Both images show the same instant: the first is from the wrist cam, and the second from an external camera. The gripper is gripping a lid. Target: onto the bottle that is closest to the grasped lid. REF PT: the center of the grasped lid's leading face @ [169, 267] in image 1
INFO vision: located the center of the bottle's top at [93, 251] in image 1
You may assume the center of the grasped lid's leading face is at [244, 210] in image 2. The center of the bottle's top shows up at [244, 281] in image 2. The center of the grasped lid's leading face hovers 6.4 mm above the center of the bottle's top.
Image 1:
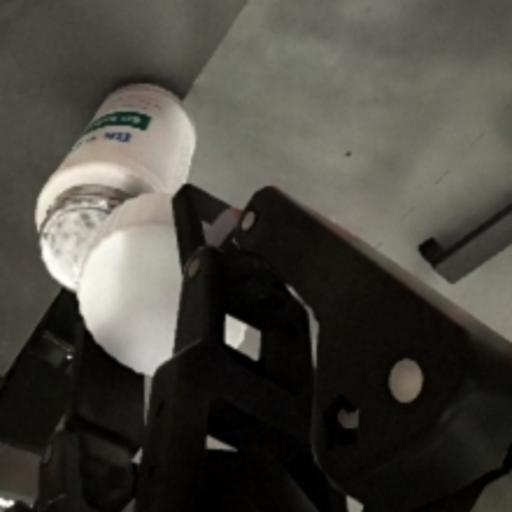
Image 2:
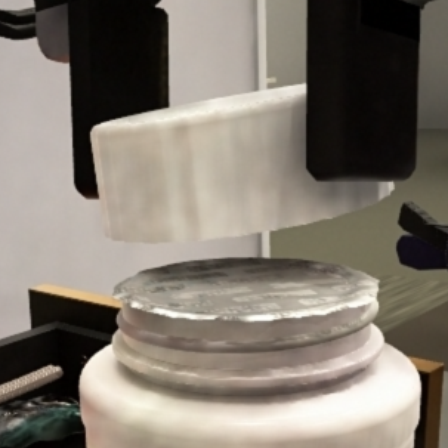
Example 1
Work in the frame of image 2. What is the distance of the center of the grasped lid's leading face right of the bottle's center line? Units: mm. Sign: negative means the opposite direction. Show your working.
Leading end at [244, 210], bottle at [244, 281]
Gap along the axis ≈ 6.4 mm
Pushed straight on, it lands at [244, 245]
Its miss has a component of 0.9 px right
Scale that way ≈ 6.02 px/mm
Offset = 0.9 / 6.02 = 0.1 mm
Final answer: 0.1
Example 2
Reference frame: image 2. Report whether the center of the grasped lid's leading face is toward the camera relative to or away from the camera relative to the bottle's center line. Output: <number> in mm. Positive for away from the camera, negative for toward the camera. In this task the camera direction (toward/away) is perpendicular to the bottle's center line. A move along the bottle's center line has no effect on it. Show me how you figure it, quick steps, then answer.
Image 2: leading end at [244, 210], bottle at [244, 281]
Image 1: leading end at [169, 267], bottle at [93, 251]
Let g be the gap along the axis, d the offset away from image 2's camera, and s the offset to the right in image 2
s ≈ 0.2 mm
In image 2 it looks 12.9 mm out along the axis: 0.97 g + 0.24 d = 12.9
In image 1 it looks 24.2 mm across the axis (right is positive): 0.88 d + 0.47 s = 24.2
Solving: g = 6.5 mm, d = 27.4 mm
Final answer: 27.4
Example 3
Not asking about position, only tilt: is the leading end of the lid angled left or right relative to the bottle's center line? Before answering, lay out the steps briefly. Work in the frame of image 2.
Leading end at [244, 210]
10 mm back along its center line: [236, 154]
If it were straight, that would be at [243, 154]
The difference has a component of 6.9 px left
At about 5.72 px/mm, that's 6.9 / 5.72 = 1.2 mm
Its back end leans asin(1.2 / 10) = 7° that way, so its leading end points right
Final answer: Right
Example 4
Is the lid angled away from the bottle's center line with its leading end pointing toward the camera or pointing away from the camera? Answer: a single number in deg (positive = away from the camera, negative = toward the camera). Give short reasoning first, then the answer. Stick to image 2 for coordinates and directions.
If it were straight, the lid would be seen about 80° from end-on
It's seen about 81° from end-on
Its back end leans 81 - 80 = 1° away from the camera, so its leading end points toward the camera
Final answer: -1
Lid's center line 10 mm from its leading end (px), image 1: [165, 284]
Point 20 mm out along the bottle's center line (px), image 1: [75, 291]
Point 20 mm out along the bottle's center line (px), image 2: [242, 150]
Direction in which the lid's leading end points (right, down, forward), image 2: [0.18, 0.95, 0.25]
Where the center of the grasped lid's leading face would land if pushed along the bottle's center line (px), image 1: [172, 254]
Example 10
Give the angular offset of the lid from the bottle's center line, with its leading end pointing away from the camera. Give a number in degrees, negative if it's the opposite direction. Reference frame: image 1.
7
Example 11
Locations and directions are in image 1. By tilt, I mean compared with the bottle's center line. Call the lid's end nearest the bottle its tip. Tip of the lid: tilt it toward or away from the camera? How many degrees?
Toward, 7°
